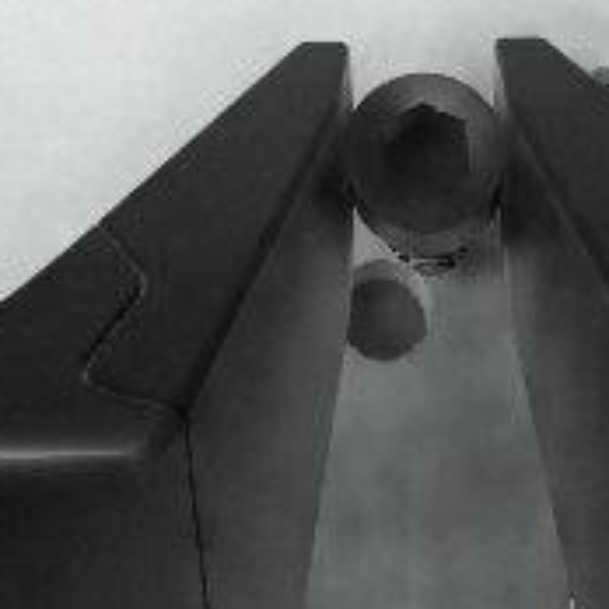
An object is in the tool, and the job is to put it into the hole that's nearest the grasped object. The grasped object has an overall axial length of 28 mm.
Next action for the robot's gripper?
Swing the object's top 3.6 degrees to the right, pivoting on its leading end. Move the object 0.0045 m to the left and 0.0068 m toward the bottom of the picture. Then push it straight in.

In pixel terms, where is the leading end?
[428, 232]

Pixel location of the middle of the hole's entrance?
[383, 308]

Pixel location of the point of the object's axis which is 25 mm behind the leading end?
[424, 160]

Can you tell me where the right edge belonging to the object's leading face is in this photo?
[471, 231]

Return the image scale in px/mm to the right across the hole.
10.5

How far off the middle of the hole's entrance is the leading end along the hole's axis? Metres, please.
Hard to tell when looking along the axis: roughly 0.0000 to 0.0110 m. A look from the side would settle it.

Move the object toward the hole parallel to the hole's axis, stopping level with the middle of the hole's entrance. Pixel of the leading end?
[427, 234]
